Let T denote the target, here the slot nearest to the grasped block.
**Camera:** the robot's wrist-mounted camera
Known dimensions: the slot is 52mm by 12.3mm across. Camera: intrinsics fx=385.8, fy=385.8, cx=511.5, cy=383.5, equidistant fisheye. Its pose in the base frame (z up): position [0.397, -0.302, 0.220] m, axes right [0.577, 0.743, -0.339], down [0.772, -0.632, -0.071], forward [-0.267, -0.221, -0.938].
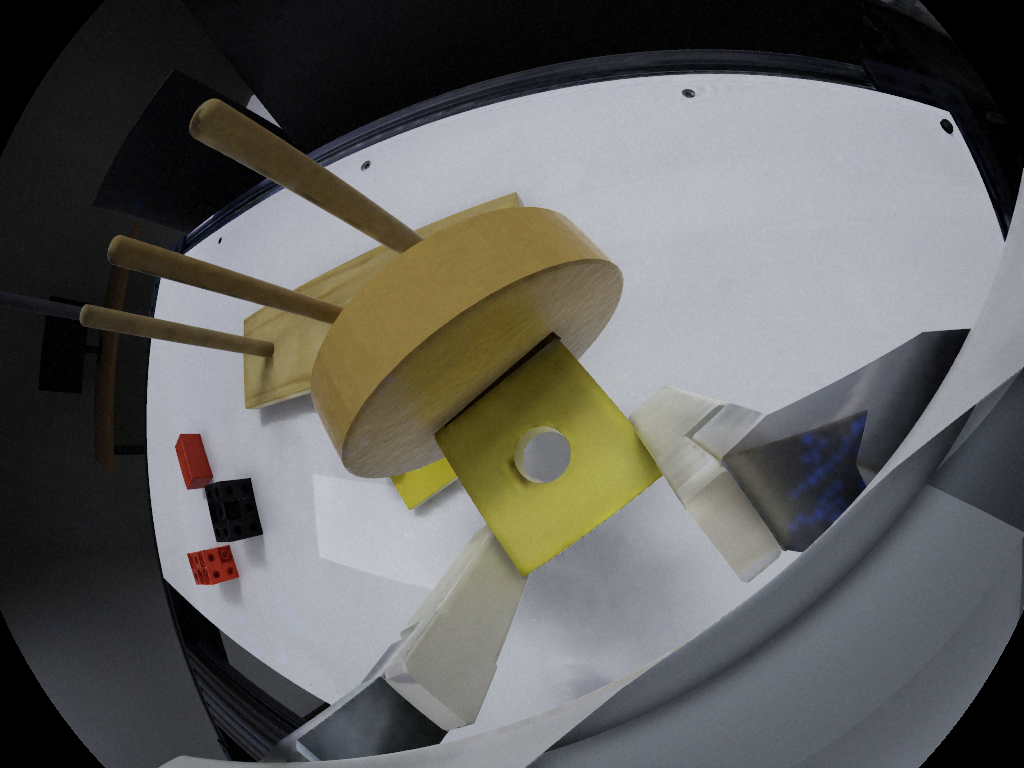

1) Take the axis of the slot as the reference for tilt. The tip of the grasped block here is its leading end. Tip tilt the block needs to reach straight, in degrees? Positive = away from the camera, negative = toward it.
-10°

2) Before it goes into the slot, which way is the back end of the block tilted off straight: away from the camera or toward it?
The back end is tilted 10° toward the camera.

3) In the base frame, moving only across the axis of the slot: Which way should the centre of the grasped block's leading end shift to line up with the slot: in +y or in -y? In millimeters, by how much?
-y, 1 mm

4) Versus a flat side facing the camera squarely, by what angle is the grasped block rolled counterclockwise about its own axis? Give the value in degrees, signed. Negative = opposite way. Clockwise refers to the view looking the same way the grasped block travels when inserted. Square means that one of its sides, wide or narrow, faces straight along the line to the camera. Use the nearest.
7

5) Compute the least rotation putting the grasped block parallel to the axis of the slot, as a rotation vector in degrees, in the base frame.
[0, 9, -2]

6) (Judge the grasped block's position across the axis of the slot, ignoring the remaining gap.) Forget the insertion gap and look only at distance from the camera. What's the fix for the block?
Move it away from the camera.

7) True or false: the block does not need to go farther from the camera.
False

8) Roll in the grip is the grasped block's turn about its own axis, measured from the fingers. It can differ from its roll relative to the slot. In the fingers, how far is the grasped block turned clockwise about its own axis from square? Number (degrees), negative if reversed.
8

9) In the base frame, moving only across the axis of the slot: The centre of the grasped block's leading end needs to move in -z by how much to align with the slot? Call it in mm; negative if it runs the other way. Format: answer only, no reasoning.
3

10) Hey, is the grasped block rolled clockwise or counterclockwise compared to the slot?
Clockwise

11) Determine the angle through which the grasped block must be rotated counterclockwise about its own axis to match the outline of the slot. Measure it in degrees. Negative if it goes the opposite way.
9

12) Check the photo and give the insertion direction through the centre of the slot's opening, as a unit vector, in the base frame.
[-1.00, 0.00, 0.00]

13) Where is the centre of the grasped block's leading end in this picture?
(499,392)

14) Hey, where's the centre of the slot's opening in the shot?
(496,387)

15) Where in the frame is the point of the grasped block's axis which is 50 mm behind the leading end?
(595,523)

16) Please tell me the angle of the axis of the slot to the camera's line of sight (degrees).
74°

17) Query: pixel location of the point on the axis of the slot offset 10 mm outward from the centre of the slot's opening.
(514,411)

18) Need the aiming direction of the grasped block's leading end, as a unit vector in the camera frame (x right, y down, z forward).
[-0.55, -0.72, 0.42]

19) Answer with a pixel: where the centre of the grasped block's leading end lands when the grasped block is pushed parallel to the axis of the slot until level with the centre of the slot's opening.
(494,385)

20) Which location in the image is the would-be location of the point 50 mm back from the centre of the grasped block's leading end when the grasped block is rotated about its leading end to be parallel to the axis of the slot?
(594,522)
